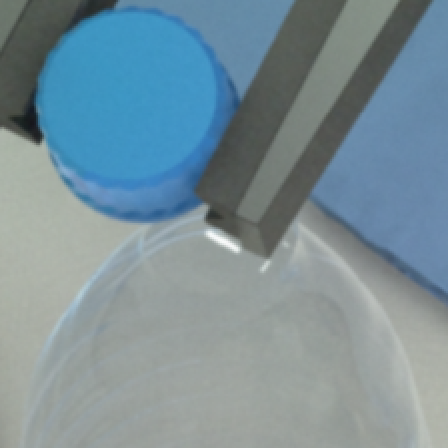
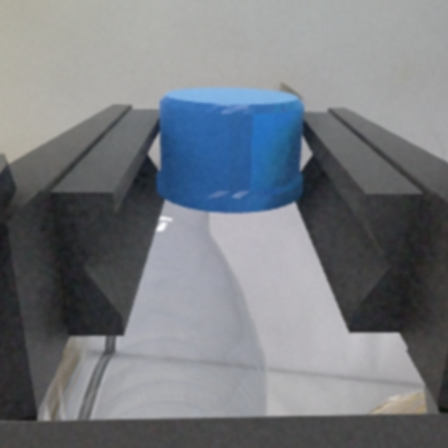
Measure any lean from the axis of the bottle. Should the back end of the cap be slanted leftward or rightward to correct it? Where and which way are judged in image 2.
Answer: It should be slanted rightward.
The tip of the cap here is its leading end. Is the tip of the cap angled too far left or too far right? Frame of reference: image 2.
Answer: Too far right
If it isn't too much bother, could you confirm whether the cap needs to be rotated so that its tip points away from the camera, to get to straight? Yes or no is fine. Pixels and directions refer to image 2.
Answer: Yes
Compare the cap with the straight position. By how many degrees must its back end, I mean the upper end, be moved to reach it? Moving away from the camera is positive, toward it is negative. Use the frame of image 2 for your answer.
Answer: -17°
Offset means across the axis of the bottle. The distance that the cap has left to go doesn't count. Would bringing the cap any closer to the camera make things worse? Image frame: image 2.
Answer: Yes
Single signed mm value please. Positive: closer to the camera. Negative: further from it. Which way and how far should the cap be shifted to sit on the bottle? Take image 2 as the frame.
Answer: -7.1
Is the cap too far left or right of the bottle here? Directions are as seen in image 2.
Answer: right
